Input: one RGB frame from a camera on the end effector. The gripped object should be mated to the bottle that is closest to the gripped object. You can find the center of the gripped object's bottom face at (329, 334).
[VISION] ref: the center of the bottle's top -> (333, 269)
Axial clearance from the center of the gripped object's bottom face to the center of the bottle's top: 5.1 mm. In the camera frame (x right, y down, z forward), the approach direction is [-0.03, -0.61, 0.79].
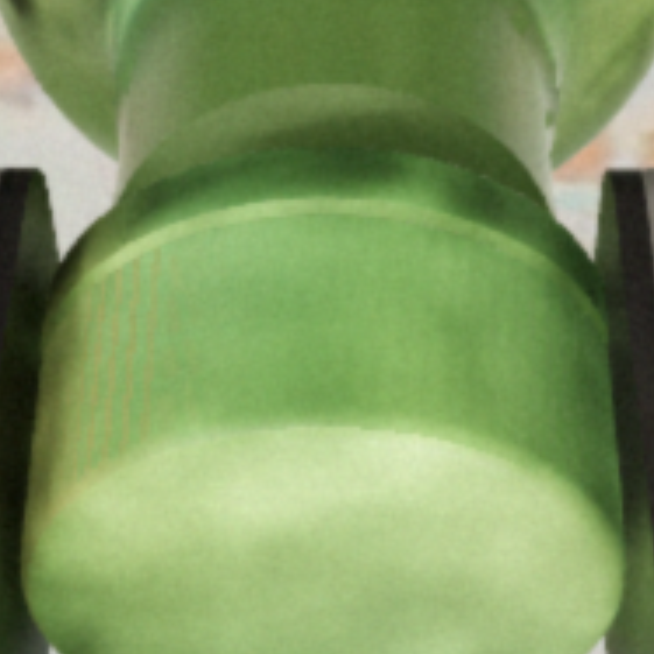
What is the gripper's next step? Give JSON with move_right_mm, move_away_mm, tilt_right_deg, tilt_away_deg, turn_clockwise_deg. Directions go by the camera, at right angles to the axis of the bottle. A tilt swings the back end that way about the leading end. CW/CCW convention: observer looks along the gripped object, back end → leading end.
{"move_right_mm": 0.1, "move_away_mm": -0.3, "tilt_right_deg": -1, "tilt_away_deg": -11, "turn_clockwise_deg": 0}
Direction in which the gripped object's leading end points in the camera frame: [-0.03, -0.74, 0.67]
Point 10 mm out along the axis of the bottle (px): (330, 392)
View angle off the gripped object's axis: 52.1°
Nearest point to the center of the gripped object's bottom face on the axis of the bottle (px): (332, 330)
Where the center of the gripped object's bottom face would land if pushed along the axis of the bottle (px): (331, 273)
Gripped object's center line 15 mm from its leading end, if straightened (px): (323, 539)
